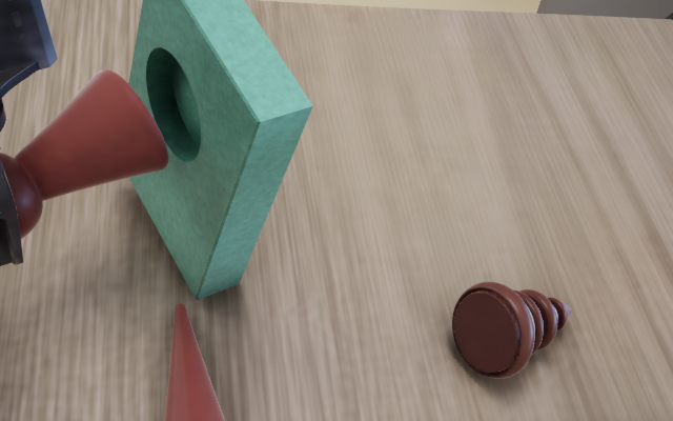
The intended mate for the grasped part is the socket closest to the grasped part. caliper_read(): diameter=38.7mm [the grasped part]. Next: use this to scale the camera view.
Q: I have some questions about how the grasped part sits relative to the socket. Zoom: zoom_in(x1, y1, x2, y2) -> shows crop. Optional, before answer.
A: zoom_in(0, 0, 300, 300)
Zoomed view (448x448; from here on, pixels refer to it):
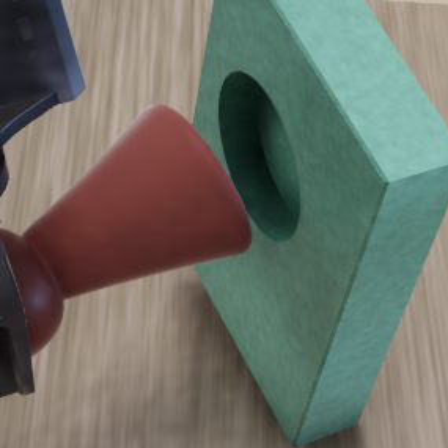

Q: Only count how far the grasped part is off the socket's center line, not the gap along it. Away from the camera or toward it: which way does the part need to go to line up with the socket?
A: toward

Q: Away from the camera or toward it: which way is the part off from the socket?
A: away

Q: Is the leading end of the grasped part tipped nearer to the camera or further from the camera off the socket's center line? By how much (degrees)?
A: nearer, 5°

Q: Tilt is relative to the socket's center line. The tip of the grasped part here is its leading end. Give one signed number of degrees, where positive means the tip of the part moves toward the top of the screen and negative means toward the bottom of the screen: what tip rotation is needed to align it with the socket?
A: -15
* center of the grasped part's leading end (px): [206, 174]
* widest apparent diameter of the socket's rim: 177 px
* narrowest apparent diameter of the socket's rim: 66 px
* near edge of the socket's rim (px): [291, 148]
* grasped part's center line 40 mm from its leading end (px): [51, 269]
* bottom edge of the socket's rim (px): [283, 242]
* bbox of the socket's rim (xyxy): [218, 70, 300, 241]
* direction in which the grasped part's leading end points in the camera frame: [0.76, -0.54, 0.35]
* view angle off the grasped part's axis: 76°
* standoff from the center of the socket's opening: 12 mm
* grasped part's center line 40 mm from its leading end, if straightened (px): [33, 222]
